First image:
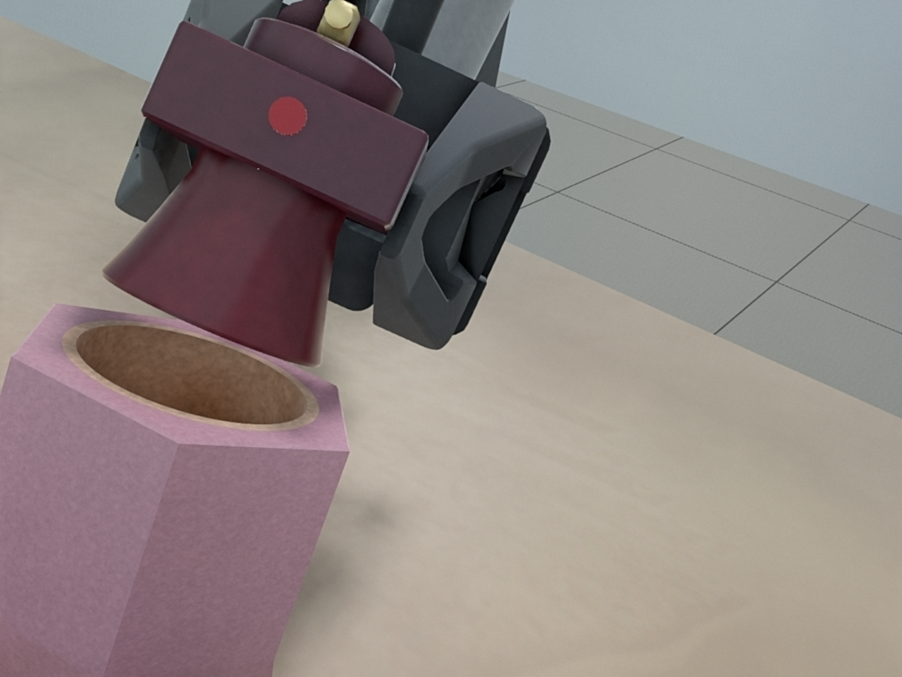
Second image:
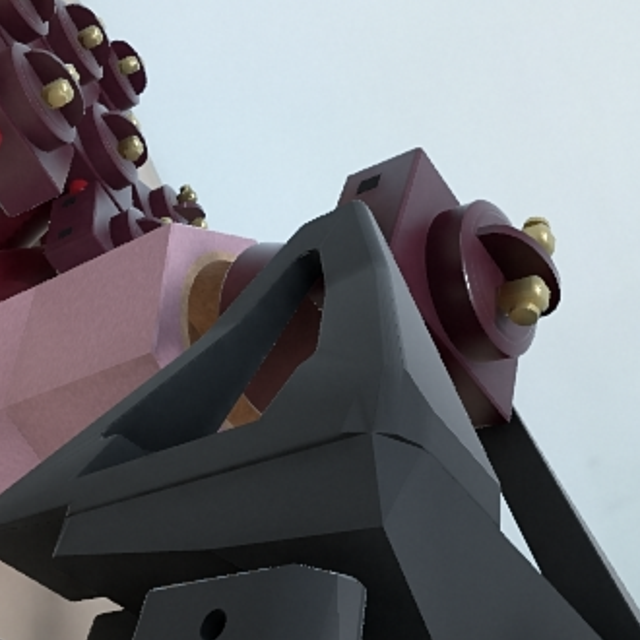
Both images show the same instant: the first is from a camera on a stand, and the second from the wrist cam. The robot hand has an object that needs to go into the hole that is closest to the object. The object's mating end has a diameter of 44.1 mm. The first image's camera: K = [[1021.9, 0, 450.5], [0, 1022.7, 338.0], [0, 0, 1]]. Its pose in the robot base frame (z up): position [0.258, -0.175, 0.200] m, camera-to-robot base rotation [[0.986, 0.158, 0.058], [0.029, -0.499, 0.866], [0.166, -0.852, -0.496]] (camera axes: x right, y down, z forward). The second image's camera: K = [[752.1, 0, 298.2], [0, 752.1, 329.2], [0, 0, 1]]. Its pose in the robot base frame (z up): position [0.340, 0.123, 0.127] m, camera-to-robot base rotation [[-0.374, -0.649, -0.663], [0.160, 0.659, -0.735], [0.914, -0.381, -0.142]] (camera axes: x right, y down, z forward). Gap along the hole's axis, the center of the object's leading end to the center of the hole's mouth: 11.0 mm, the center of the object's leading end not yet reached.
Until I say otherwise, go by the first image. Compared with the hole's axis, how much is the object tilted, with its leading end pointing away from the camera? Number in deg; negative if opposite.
-10
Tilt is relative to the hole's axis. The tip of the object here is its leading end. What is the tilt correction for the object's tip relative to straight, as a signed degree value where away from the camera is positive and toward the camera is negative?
+10°
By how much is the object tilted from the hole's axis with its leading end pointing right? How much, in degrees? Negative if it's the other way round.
-6
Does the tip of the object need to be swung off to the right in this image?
Yes.
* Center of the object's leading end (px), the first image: (213, 319)
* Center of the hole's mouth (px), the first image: (195, 371)
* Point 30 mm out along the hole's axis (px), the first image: (242, 225)
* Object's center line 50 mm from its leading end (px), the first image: (321, 78)
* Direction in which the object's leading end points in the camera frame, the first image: [-0.41, 0.91, 0.03]
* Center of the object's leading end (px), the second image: (286, 334)
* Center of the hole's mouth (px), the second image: (248, 348)
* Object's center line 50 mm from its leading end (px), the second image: (481, 282)
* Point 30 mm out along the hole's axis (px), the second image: (358, 310)
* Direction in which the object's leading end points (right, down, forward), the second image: [-0.76, 0.20, 0.62]
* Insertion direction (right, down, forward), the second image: [-0.84, 0.29, 0.46]
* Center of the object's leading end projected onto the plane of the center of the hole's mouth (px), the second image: (248, 347)
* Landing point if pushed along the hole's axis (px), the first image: (196, 372)
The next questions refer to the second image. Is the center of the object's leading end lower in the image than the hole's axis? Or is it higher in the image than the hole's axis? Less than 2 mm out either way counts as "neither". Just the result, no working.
neither
